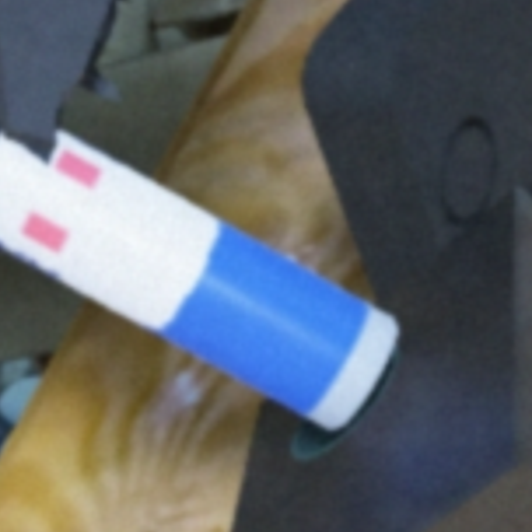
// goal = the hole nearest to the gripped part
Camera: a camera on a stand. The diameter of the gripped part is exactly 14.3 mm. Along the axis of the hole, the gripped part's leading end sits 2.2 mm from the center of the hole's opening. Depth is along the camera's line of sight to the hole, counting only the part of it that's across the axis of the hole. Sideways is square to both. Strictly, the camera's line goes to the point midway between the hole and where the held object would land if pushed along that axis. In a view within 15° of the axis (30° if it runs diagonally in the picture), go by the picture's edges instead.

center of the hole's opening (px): (344, 400)
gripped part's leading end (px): (367, 378)
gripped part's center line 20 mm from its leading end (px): (215, 292)
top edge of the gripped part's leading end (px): (400, 322)
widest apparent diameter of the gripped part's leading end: 129 px
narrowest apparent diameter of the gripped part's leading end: 24 px
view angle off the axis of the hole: 70.7°
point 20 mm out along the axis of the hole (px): (221, 293)
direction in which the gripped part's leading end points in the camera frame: [0.88, 0.47, 0.09]
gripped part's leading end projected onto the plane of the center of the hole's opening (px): (381, 390)
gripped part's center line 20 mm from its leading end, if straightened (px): (239, 264)
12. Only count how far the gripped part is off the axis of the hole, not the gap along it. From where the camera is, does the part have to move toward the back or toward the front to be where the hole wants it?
back
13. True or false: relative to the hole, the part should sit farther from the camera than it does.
True
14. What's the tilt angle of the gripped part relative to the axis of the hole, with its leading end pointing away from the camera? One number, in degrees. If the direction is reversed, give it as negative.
-8.5
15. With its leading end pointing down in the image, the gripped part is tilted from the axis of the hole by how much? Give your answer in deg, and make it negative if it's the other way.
-11.6
